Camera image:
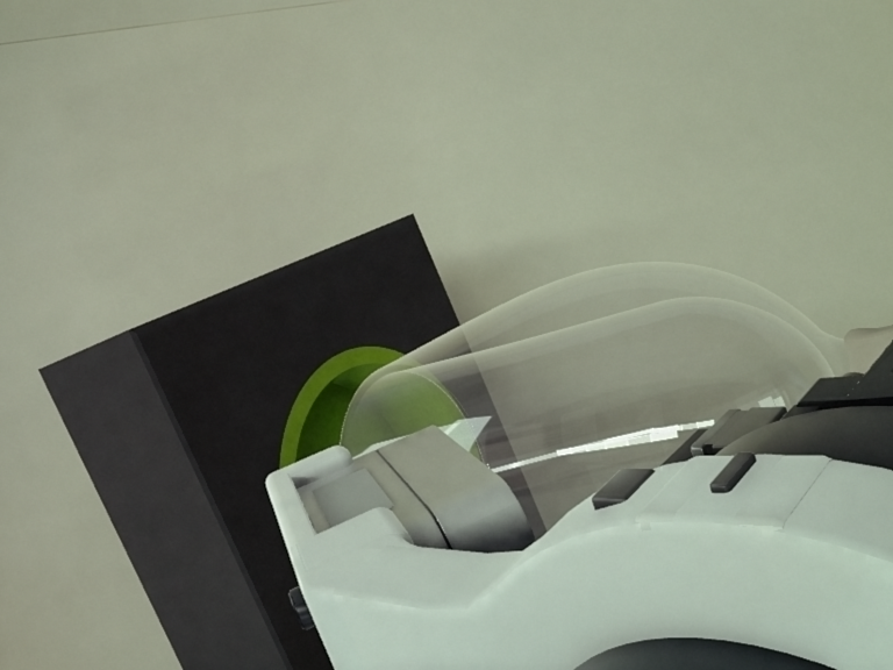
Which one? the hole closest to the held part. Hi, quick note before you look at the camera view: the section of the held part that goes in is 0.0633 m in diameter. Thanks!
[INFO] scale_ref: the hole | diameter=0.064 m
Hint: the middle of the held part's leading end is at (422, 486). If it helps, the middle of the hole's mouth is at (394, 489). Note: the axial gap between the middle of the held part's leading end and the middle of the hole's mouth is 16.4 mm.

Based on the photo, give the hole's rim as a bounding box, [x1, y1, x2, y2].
[294, 364, 476, 624]
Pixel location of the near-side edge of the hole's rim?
(297, 508)
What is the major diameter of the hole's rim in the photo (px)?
264 px
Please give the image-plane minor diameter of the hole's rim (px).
179 px
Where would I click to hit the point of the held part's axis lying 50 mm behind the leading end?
(617, 439)
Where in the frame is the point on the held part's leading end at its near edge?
(340, 501)
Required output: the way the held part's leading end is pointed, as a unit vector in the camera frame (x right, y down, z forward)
[-0.80, 0.27, 0.54]
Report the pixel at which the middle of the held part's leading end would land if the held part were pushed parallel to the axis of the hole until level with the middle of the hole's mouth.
(372, 495)
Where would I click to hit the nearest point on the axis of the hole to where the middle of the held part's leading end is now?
(444, 480)
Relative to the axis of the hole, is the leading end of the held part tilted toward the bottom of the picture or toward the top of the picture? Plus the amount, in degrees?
Down, 2°
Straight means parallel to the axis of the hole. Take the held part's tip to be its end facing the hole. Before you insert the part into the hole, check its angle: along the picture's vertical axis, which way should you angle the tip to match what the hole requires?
Up
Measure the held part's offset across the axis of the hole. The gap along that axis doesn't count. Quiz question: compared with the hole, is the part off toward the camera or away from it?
Toward it
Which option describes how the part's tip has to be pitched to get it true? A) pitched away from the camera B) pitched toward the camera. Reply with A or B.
A
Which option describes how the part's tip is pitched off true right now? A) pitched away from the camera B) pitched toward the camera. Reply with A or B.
B
